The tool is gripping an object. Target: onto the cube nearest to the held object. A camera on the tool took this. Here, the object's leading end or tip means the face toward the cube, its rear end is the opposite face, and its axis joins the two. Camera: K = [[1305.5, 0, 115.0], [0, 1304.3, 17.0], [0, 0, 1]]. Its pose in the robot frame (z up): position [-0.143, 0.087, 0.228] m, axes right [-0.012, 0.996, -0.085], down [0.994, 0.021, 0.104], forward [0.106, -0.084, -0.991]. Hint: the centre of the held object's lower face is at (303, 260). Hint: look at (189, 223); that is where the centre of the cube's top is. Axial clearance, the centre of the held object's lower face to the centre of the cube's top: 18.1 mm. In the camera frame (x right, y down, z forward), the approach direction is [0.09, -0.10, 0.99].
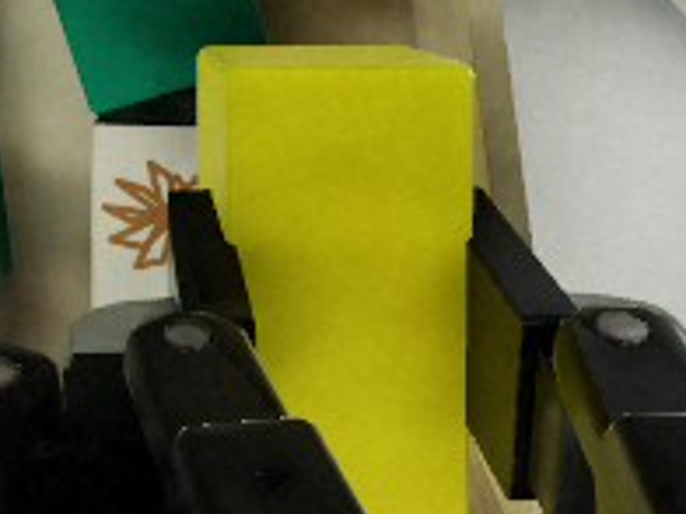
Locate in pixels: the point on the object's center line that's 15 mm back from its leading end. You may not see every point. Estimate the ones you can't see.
(322, 289)
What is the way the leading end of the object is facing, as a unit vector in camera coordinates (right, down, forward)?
[-0.02, -0.06, 1.00]
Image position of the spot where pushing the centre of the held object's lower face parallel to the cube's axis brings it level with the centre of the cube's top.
(296, 226)
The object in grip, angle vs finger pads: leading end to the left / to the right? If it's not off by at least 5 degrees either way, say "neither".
neither
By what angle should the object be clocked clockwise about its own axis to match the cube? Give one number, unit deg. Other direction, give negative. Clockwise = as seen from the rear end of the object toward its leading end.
1
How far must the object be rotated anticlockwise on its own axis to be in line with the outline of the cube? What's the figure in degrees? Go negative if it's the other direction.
-1
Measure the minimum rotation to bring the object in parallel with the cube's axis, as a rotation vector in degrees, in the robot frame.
[6, 3, 0]
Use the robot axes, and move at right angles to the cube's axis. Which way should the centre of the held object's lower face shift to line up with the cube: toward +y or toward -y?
-y
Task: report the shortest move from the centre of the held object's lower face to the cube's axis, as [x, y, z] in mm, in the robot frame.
[0.1, -16.1, 0.0]
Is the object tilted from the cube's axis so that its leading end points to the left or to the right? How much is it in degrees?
6 degrees left
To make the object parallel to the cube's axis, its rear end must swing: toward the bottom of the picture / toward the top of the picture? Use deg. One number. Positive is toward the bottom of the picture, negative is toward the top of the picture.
3
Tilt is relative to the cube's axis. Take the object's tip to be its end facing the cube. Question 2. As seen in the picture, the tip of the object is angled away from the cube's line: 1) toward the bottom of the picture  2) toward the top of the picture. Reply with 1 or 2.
1
